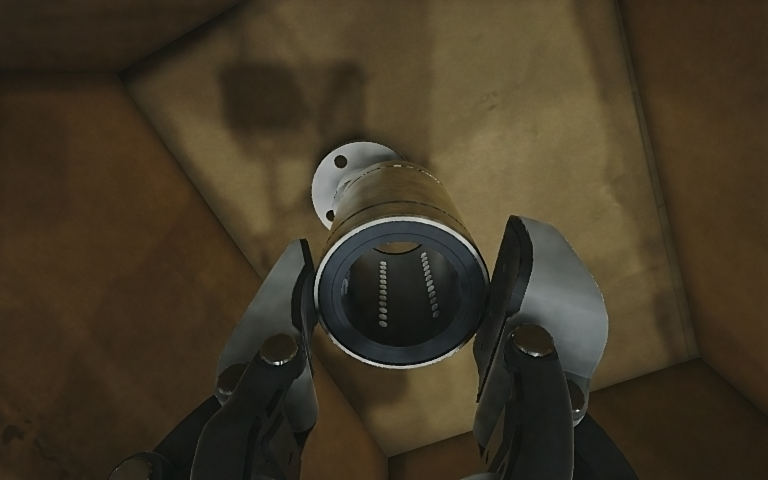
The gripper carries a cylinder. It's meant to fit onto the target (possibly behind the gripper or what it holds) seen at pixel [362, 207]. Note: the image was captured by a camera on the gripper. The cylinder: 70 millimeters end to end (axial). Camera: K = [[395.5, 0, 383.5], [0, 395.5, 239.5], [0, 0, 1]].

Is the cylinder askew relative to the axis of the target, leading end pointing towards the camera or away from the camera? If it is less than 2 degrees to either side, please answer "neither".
neither
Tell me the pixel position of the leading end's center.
(395, 216)
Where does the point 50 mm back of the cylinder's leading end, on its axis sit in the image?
(399, 267)
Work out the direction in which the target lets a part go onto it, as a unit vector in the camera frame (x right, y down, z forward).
[0.00, -0.40, 0.92]
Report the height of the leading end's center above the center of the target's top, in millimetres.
10.2 mm
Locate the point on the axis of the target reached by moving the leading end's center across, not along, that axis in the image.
(361, 214)
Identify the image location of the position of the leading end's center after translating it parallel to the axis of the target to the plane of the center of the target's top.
(394, 209)
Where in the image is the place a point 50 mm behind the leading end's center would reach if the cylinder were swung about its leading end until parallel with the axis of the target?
(399, 269)
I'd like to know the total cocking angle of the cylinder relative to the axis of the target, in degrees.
1 degree
